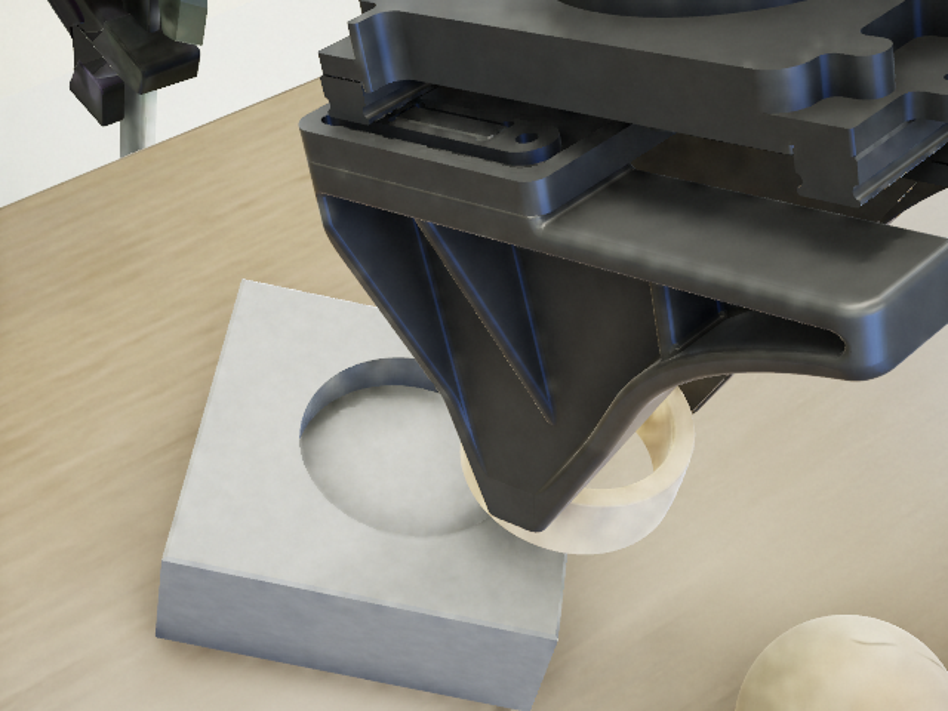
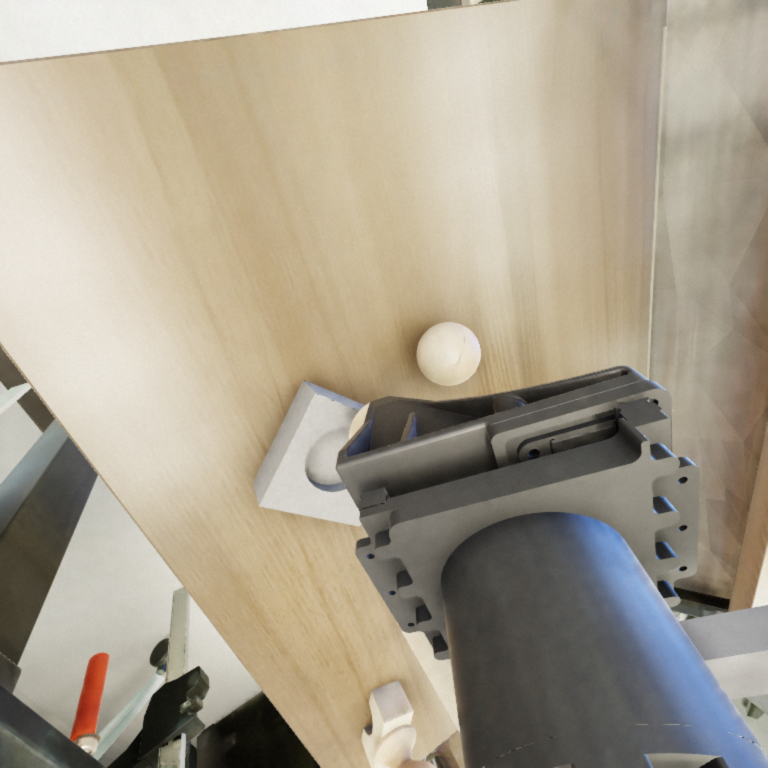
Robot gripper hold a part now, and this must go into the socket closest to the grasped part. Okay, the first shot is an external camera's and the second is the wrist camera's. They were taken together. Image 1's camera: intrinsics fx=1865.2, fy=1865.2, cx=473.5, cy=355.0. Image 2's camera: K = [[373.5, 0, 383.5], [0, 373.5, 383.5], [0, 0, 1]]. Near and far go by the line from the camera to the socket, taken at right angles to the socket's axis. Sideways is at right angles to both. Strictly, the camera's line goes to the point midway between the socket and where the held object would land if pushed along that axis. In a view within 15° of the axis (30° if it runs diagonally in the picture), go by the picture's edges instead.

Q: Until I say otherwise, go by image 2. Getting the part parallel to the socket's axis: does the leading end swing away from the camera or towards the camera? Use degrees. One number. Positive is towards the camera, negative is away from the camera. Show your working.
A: If it were straight, the part would be seen about 35° from end-on
It's seen about 35° from end-on
Its rear end leans 35 - 35 = 0°
Final answer: 0

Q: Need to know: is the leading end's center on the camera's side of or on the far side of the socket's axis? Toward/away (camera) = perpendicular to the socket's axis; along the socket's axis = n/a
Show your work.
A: Image 2: leading end at [381, 431], socket at [340, 460]
Image 1: leading end at [567, 464], socket at [411, 443]
Let g be the gap along the axis, d the offset away from image 2's camera, and s the offset to the right in image 2
s ≈ 29.3 mm
In image 2 it looks 1.3 mm out along the axis: 0.56 g + 0.82 d - 0.09 s = 1.3
In image 1 it looks 3.2 mm out along the axis: 0.62 g - 0.73 d - 0.29 s = 3.2
Solving: g = 13.6 mm, d = -4.5 mm
Final answer: camera's side

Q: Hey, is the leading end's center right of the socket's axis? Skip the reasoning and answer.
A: yes
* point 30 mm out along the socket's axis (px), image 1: [435, 342]
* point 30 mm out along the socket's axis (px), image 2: [358, 485]
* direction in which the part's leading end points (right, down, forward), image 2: [-0.43, -0.27, 0.86]
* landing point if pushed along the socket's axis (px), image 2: [372, 422]
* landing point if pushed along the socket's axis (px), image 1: [552, 507]
